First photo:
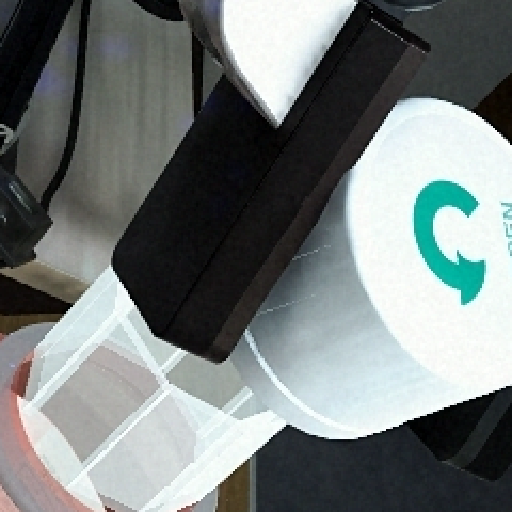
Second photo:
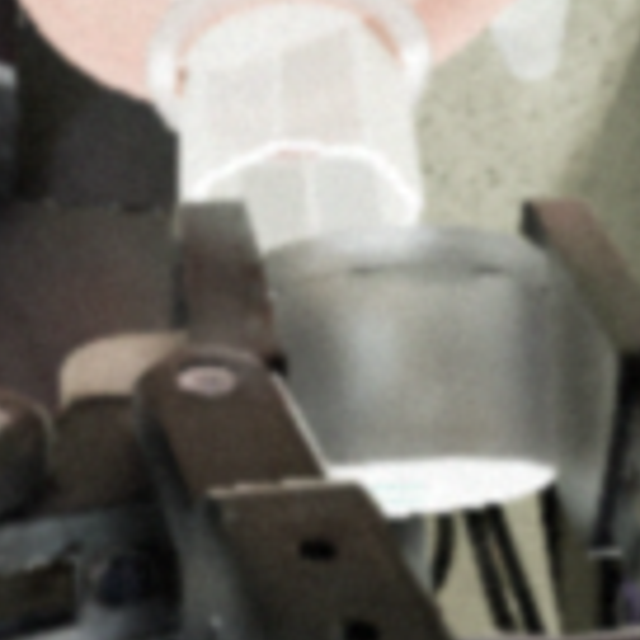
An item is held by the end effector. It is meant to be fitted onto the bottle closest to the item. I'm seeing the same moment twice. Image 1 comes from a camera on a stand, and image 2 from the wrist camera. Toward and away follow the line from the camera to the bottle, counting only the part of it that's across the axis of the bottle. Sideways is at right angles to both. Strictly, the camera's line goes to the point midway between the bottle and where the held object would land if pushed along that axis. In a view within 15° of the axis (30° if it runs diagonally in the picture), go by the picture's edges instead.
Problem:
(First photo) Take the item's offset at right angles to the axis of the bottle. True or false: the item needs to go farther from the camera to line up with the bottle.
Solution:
False
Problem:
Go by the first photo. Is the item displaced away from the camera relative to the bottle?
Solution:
Yes
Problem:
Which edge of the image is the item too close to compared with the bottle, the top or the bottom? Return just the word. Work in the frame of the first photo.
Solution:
bottom
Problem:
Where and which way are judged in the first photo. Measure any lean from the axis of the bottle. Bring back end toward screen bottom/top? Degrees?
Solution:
Toward screen top, 13°
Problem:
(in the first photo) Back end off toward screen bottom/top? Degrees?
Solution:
Toward screen bottom, 13°
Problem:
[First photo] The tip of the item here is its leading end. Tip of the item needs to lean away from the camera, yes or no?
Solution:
No
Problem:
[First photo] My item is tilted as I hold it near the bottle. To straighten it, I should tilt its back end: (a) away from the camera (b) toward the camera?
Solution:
a
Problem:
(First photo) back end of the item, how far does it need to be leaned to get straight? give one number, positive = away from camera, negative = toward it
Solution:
+16°
